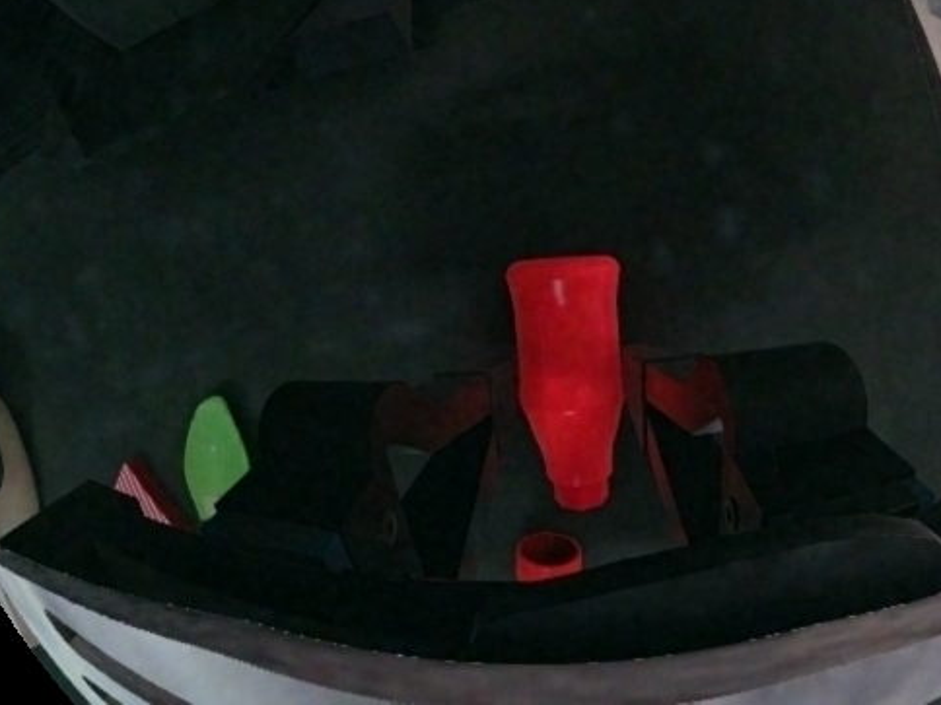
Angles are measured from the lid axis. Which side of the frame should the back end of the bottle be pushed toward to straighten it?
Right
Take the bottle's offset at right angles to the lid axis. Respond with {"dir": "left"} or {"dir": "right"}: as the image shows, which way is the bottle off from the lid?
{"dir": "right"}
